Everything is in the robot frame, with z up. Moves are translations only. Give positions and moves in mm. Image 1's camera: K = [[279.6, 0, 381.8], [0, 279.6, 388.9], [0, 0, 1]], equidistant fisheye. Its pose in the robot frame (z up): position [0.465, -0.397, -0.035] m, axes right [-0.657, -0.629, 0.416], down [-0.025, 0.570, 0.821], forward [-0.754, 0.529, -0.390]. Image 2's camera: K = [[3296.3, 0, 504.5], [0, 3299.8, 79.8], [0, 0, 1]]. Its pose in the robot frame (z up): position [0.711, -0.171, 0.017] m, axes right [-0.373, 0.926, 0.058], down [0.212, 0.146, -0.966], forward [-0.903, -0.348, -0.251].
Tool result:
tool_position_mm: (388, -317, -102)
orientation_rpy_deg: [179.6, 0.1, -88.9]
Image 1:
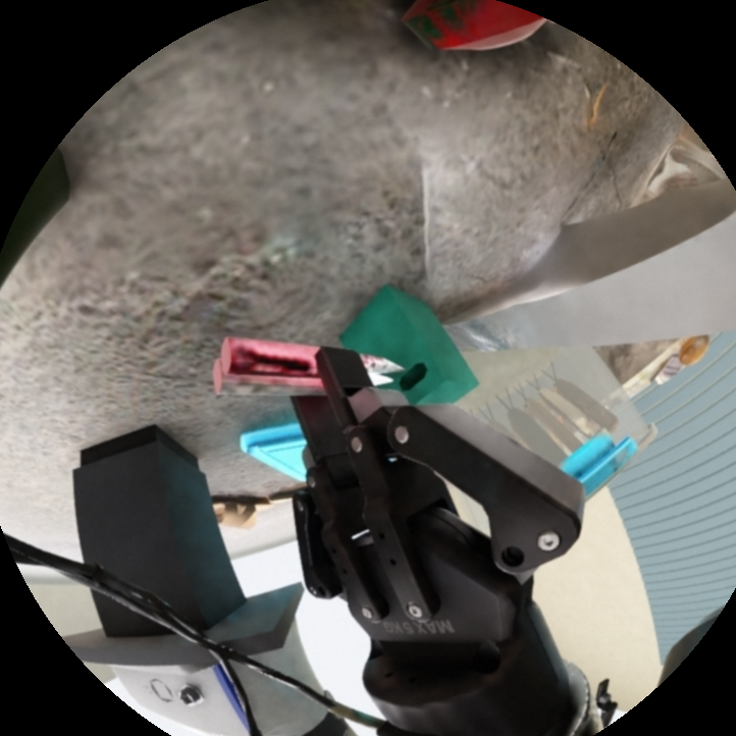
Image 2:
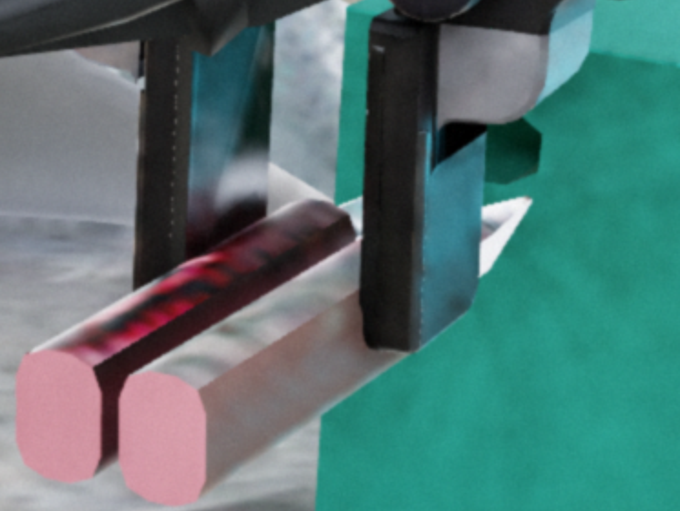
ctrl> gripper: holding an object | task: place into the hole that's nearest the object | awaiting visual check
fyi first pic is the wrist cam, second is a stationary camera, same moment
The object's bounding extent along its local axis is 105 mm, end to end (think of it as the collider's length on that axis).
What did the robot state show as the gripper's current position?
(388, -317, -102)
